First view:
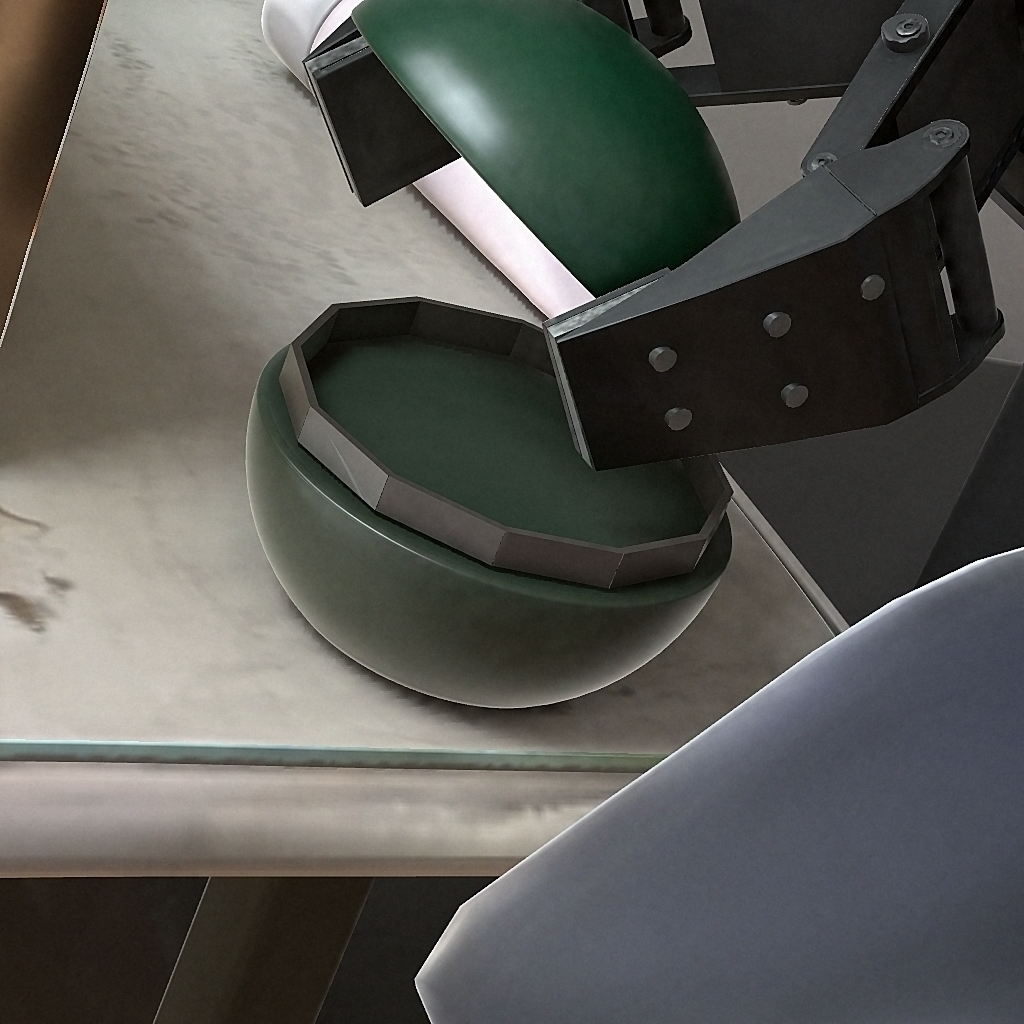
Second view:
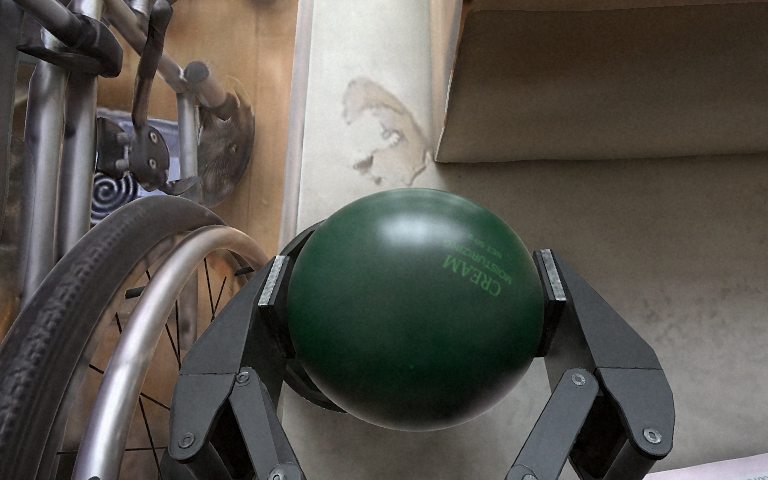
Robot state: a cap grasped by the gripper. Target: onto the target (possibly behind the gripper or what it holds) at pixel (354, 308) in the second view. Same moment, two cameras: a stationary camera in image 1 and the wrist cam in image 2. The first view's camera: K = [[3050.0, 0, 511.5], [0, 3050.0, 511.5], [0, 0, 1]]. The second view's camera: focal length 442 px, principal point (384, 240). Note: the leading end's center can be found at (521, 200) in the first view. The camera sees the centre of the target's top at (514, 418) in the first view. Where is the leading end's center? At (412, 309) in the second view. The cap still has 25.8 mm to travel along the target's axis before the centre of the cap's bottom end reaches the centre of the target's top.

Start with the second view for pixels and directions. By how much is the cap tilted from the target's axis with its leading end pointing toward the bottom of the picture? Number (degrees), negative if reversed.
-31
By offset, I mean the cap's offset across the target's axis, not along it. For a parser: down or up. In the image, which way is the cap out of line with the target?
down
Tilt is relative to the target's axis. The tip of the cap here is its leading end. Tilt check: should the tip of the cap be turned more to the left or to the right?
left
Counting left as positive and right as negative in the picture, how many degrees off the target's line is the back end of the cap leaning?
2°
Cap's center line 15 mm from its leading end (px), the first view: (594, 131)
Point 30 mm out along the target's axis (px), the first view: (584, 245)
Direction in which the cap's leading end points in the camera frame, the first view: [-0.73, 0.67, 0.14]
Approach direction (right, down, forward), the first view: [-0.34, 0.82, 0.46]
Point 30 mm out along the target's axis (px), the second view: (342, 303)
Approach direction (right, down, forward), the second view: [0.06, 0.20, 0.98]
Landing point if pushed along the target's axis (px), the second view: (412, 312)
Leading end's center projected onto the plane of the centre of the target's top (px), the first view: (465, 345)
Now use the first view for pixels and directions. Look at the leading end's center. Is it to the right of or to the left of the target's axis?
Left
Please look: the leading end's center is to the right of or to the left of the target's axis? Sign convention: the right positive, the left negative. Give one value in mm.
-11.1
